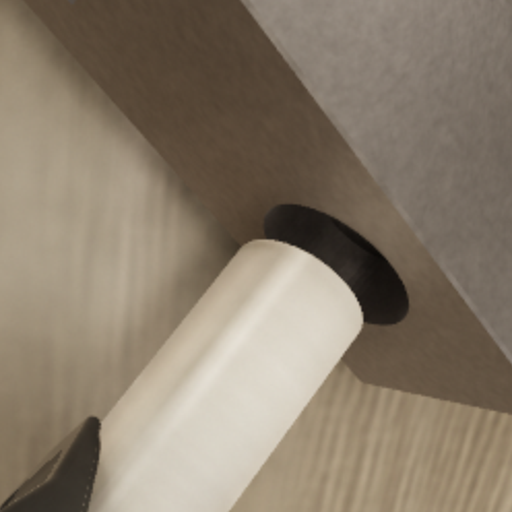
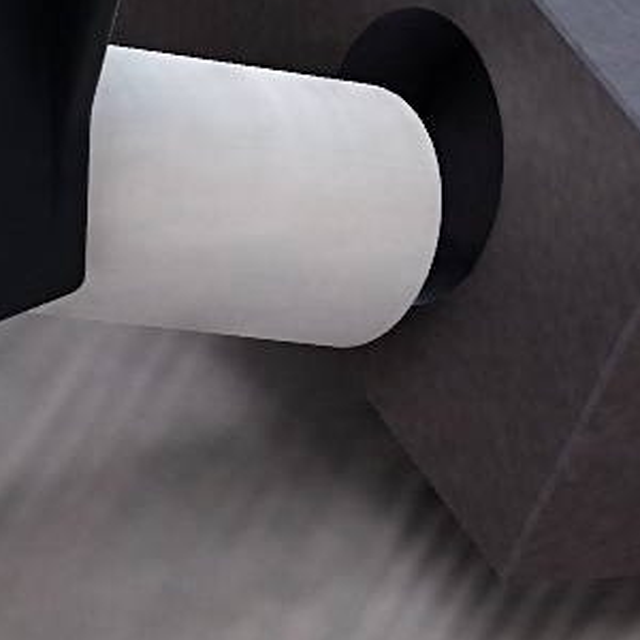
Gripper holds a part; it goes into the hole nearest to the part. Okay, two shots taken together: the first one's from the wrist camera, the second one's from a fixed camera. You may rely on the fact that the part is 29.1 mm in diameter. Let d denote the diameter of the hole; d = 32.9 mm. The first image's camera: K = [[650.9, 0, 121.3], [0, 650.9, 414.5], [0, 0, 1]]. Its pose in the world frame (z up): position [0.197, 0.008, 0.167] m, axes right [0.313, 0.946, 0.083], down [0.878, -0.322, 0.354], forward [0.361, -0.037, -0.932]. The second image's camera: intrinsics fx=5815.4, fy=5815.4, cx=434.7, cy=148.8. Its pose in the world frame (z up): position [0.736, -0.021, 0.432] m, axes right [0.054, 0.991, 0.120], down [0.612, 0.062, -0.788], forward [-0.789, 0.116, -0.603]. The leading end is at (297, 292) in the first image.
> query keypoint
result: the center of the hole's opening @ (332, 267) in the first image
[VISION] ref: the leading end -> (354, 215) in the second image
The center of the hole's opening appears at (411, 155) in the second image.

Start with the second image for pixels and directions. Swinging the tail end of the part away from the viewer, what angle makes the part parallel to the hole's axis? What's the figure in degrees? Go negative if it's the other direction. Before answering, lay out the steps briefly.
Leading end at (354, 215)
30 mm back along its center line: (143, 188)
If it were straight, that would be at (130, 218)
The difference has a component of 11.1 px toward the viewer
At about 5.35 px/mm, that's 11.1 / 5.35 = 2.1 mm
Its tail end leans asin(2.1 / 30) = 4° that way, so its leading end points away from the viewer
So: 4
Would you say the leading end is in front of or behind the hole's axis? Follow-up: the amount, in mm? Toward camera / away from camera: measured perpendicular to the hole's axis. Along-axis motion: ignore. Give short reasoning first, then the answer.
The second image: leading end at (354, 215), hole at (411, 155)
The first image: leading end at (297, 292), hole at (332, 267)
Let g be the gap along the axis, d the offset away from the second image's camera, and s the offset downward in the second image
s ≈ 6.6 mm
In the second image it looks 6.3 mm out along the axis: 0.79 g + 0.61 d = 6.3
In the first image it looks -2.2 mm across the axis (right is positive): -0.98 d + 0.21 s = -2.2
Solving: g = 5.1 mm, d = 3.7 mm
So: Behind, 3.7 mm
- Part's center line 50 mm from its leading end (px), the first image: (148, 486)
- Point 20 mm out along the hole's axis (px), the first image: (266, 346)
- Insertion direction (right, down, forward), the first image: [0.65, -0.76, 0.06]
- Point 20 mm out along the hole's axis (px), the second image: (264, 156)
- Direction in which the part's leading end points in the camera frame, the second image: [0.74, 0.11, 0.66]
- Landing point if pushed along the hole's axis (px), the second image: (391, 215)
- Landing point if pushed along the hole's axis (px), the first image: (313, 273)
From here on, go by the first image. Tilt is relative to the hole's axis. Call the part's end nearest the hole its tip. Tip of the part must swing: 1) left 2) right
2
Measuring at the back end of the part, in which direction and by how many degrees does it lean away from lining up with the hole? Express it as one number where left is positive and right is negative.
-3°
